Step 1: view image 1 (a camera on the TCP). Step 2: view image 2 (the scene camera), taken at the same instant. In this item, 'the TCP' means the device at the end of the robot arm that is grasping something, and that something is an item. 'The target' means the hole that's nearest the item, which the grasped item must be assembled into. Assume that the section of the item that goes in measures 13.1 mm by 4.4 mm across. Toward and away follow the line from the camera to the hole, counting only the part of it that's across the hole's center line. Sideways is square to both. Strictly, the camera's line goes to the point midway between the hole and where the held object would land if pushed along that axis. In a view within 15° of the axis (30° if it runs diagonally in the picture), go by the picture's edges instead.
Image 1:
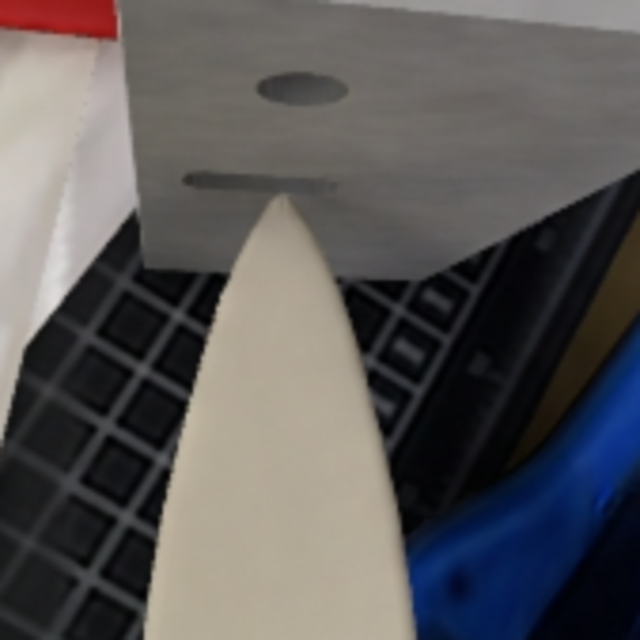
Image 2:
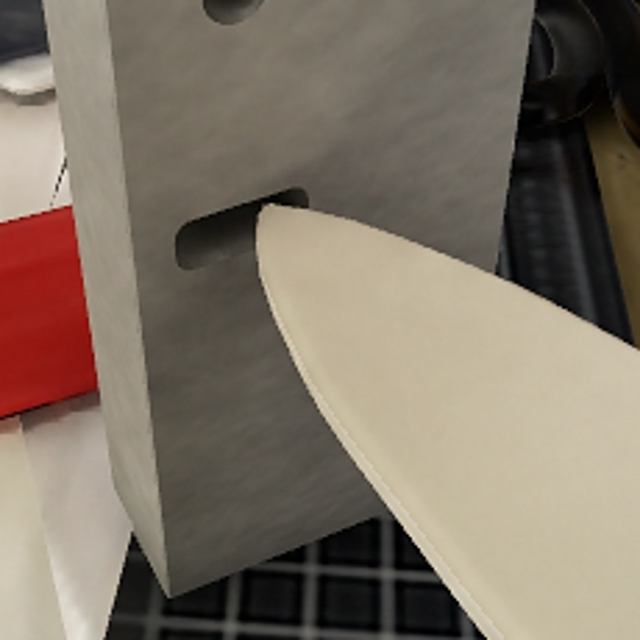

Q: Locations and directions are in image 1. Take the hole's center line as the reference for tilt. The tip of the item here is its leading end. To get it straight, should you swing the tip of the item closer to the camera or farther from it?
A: closer
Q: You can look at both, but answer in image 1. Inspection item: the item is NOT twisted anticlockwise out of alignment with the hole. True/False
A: False
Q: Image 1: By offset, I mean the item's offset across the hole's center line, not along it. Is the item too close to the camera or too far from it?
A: Too close
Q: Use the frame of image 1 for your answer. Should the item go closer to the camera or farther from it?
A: Farther
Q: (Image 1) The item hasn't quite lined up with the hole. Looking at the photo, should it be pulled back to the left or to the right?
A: It should be pulled back to the left.
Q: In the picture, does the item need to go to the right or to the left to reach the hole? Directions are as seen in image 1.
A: It needs to go to the left.
